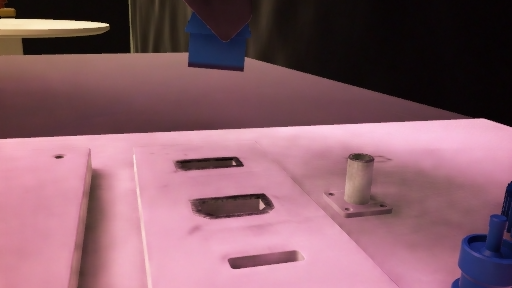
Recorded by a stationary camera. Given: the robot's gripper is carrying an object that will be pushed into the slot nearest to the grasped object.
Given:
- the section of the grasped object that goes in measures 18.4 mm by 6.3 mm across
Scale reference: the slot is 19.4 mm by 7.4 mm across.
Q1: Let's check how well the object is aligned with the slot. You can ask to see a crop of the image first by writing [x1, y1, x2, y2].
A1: [120, 0, 320, 200]
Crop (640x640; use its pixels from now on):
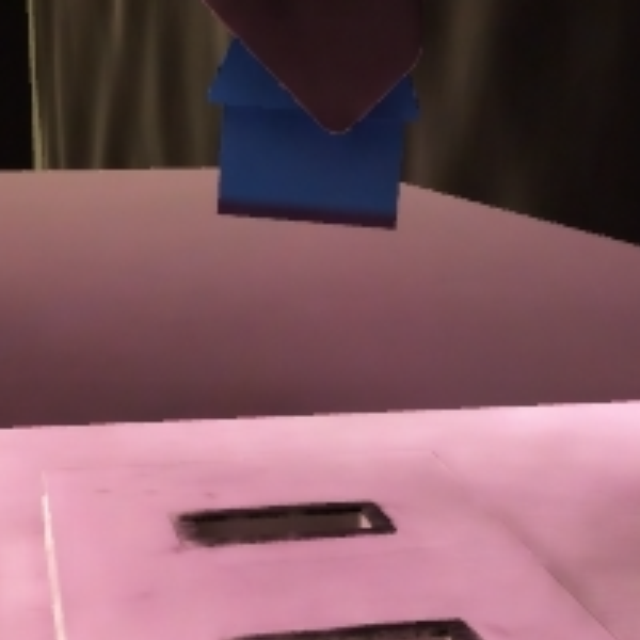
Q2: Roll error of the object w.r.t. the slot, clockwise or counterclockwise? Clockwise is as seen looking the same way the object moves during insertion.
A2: Clockwise
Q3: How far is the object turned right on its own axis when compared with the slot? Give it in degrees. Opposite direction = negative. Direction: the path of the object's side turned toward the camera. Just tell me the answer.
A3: -13
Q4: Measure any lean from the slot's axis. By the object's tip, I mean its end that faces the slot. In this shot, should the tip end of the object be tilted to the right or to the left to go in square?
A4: It should be tilted to the right.
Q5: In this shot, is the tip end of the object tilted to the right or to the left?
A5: It's tilted to the left.
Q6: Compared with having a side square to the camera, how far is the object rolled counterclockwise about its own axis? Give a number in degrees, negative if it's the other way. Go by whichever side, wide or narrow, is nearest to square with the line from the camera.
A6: -1
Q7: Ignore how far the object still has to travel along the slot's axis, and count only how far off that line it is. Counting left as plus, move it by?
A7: 2.3 mm
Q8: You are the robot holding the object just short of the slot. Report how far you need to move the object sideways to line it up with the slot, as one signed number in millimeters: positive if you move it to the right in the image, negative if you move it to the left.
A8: -2.3 mm
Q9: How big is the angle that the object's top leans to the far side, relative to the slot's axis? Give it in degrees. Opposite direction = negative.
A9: 1
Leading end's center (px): [307, 218]
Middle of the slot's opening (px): [284, 522]
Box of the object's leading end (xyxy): [217, 208, 395, 229]
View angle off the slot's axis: 71°
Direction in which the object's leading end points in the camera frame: [-0.09, 0.96, 0.26]
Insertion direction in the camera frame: [-0.03, 0.96, 0.29]
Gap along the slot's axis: 33.2 mm
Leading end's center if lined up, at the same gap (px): [285, 220]
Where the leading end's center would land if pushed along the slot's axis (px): [305, 518]
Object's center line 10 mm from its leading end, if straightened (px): [308, 121]
